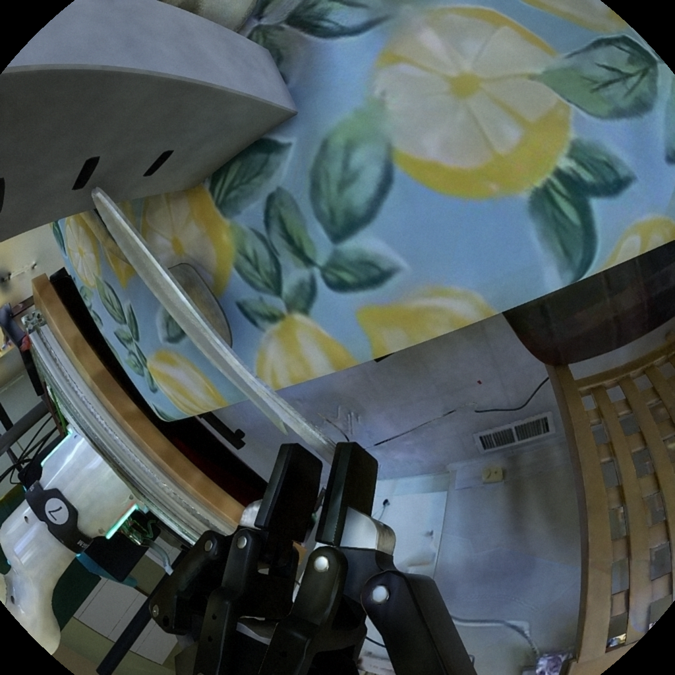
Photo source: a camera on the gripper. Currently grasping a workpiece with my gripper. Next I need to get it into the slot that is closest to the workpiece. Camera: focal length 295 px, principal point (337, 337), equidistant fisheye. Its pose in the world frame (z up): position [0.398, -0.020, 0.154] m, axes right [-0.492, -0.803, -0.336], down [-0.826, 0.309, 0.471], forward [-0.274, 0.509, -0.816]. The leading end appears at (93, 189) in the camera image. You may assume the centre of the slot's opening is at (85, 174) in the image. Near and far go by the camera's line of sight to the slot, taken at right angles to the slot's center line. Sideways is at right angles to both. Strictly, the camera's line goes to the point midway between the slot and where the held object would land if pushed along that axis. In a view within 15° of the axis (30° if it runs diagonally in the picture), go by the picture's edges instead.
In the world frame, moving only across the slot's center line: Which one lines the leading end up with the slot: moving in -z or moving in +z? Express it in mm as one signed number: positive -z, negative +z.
-4.0
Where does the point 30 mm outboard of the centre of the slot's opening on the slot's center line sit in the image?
(117, 263)
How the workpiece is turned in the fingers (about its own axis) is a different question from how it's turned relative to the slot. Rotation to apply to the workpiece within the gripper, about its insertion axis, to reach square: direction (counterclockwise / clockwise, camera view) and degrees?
clockwise, 9°
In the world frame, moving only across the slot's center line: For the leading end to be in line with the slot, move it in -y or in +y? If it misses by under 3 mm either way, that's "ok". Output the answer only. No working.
-y
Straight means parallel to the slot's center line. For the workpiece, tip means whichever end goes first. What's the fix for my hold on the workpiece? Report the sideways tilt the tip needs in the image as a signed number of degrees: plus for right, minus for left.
14°
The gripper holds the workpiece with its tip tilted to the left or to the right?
The tip is tilted to the left.
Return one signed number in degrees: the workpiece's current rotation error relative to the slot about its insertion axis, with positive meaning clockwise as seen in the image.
-8
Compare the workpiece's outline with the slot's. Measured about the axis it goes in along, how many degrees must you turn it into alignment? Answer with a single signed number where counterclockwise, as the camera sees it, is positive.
-8 degrees
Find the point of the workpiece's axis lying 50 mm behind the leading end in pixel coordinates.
(185, 309)
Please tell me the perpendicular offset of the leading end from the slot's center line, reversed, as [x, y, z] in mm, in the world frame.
[-0.8, -5.8, 4.0]
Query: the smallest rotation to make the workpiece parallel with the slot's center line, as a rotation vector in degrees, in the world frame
[2, 11, -8]
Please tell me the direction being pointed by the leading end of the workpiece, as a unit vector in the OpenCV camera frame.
[-0.55, -0.72, -0.43]
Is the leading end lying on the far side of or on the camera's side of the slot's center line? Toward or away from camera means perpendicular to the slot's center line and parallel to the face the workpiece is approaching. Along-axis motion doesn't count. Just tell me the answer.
far side
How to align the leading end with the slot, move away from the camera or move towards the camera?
towards
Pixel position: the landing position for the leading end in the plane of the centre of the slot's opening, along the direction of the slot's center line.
(91, 182)
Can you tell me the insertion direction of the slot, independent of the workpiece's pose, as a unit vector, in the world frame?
[0.99, -0.14, 0.00]
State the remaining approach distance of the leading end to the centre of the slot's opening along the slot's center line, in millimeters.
2.6 mm
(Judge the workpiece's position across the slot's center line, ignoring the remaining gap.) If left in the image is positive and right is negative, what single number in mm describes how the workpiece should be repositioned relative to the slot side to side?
+0.8 mm
